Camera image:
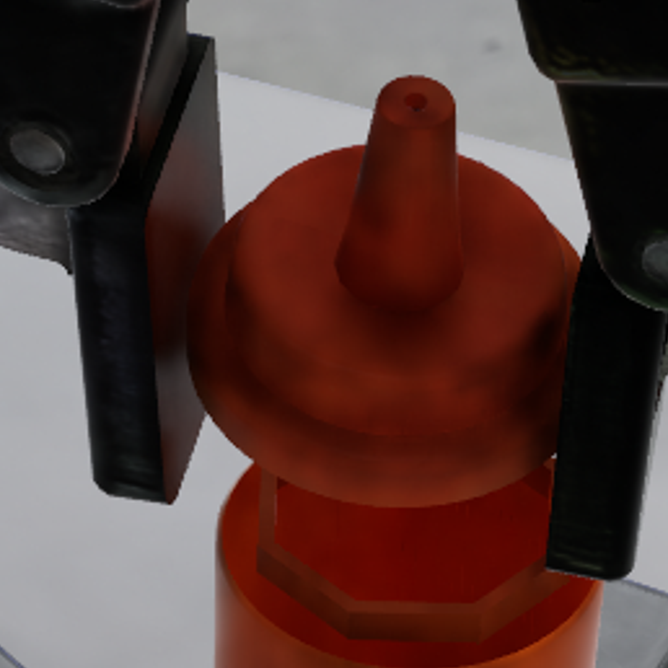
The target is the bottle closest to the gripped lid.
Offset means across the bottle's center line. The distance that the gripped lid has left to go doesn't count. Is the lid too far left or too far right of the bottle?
left

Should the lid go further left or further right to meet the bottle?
right

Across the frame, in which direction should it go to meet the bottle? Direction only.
right

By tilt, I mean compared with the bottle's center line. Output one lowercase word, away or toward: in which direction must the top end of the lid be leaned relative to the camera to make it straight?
away
